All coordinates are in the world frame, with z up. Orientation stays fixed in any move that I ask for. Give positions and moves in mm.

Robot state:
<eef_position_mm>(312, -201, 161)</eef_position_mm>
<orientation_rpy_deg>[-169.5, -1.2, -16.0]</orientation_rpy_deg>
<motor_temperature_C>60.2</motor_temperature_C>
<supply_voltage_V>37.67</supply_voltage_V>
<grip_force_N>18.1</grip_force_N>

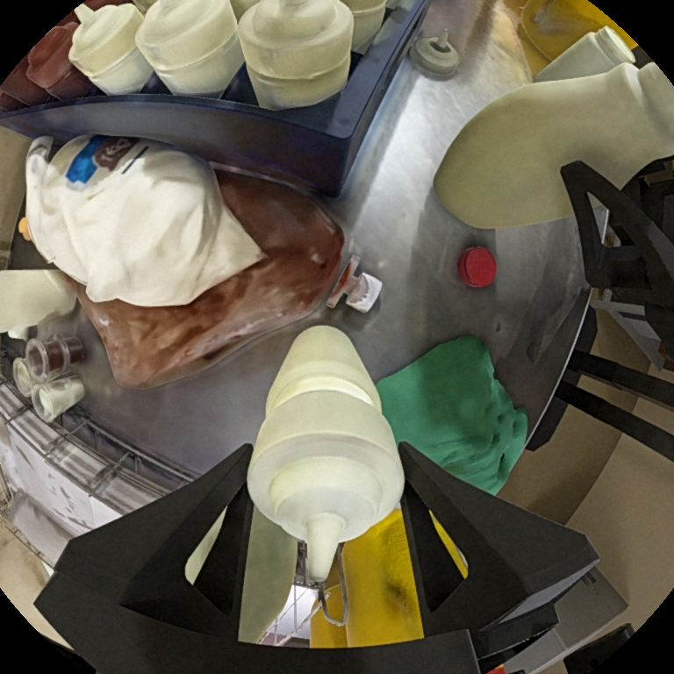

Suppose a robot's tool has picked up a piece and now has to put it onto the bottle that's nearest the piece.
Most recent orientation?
[-169.5, -1.2, -16.0]
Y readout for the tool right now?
-201
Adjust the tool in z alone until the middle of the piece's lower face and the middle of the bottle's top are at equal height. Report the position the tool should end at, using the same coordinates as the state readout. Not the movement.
(312, -201, 157)
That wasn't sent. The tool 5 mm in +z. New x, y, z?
(312, -201, 166)
